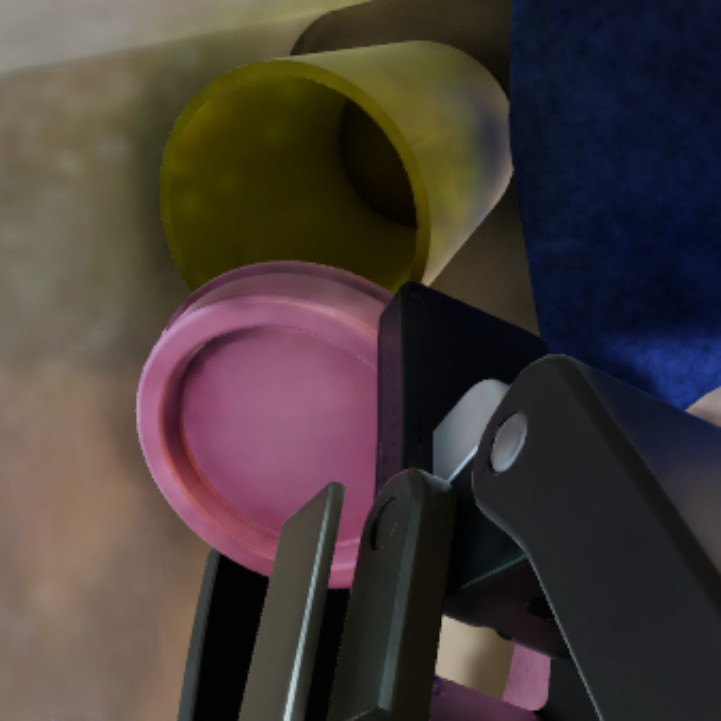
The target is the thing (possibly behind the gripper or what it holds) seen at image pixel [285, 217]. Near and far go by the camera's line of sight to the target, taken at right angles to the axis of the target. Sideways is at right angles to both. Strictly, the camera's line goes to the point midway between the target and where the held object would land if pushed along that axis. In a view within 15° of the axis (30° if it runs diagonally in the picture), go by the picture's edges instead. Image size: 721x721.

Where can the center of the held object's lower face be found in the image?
(309, 418)

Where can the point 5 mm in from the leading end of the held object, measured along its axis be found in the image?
(298, 436)

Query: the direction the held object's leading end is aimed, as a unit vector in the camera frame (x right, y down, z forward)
[0.37, -0.46, 0.80]

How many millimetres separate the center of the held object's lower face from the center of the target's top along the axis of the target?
11.5 mm

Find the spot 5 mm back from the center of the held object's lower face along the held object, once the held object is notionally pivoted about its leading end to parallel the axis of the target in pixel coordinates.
(293, 432)

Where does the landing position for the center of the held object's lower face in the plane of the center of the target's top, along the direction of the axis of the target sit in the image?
(343, 387)

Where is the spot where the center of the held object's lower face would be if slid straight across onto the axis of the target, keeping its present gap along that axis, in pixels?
(247, 239)

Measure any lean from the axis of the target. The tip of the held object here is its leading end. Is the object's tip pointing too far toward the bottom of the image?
No

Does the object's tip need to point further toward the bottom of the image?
Yes

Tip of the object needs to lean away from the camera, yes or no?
No
